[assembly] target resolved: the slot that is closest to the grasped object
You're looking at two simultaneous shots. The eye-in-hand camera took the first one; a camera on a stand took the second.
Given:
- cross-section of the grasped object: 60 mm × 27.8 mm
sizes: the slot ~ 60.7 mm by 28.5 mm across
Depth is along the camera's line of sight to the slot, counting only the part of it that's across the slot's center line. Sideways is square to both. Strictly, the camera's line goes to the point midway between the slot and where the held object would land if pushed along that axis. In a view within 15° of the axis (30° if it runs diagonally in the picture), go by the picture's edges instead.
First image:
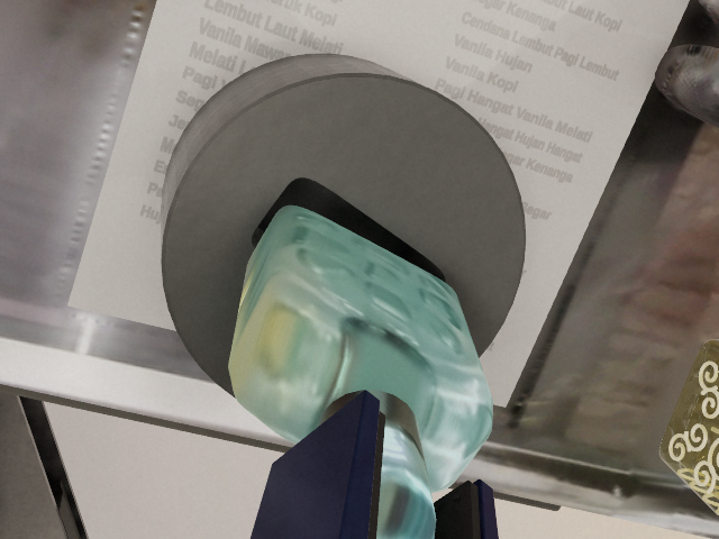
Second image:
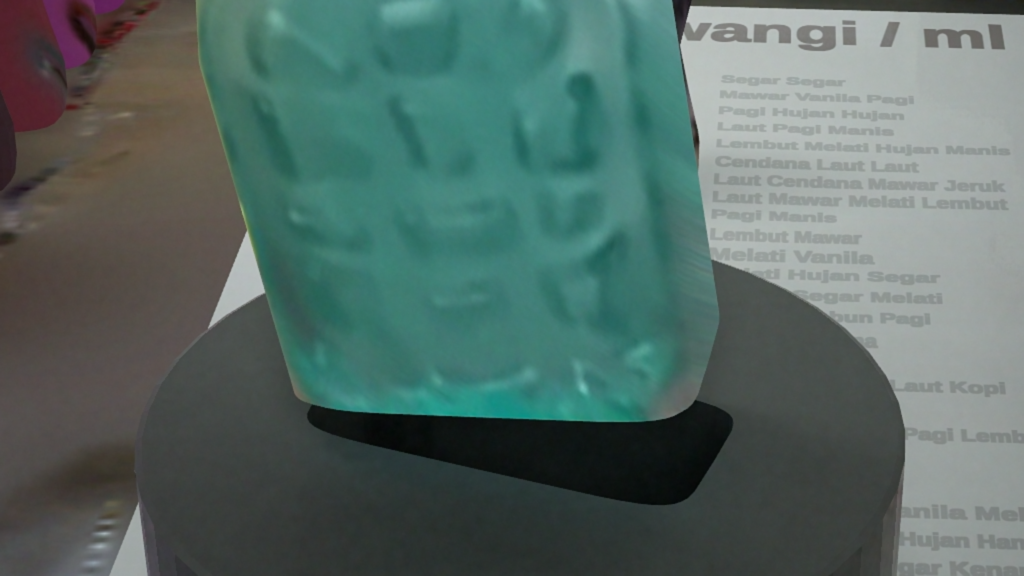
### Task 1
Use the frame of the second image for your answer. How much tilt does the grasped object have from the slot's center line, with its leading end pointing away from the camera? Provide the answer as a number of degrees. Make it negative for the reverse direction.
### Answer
6
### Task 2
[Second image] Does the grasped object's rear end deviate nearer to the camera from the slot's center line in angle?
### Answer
Yes
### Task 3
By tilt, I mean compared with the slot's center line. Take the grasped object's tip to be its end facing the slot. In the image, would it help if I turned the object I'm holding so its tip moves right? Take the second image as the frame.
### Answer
No
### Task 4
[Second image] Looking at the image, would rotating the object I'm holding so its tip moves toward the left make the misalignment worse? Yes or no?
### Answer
No
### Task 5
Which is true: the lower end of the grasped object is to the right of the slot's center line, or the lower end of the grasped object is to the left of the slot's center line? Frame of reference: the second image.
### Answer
Left
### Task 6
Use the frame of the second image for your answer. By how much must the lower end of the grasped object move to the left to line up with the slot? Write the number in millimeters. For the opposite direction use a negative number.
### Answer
-1.4
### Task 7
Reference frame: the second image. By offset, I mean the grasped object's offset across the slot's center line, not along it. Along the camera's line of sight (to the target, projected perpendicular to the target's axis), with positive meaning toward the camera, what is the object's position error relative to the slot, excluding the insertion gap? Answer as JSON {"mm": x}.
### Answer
{"mm": 2.4}
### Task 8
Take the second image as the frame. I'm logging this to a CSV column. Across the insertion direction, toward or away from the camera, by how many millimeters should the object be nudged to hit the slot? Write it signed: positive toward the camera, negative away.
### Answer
-2.4
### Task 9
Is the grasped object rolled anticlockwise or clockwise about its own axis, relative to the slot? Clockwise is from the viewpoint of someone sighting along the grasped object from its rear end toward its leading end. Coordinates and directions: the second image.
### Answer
Anticlockwise
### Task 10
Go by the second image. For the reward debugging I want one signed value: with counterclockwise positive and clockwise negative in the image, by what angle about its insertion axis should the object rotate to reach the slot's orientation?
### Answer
-8°
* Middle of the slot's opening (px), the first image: (351,262)
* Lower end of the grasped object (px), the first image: (353,281)
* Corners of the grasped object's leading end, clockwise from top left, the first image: (286,195), (463,290), (414,360), (240,273)
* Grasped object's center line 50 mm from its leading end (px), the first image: (361,368)
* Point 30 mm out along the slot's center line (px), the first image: (374,297)
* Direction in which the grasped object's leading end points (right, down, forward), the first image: [-0.04, -0.40, 0.92]
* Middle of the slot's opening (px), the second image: (519,418)
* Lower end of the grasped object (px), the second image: (507,361)
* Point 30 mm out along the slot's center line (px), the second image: (514,241)
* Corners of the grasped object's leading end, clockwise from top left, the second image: (344,297), (727,307), (689,432), (286,415)
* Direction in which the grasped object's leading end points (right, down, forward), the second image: [0.17, 0.79, 0.59]
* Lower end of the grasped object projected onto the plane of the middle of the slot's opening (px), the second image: (509,427)
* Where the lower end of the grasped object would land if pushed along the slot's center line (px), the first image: (345,268)
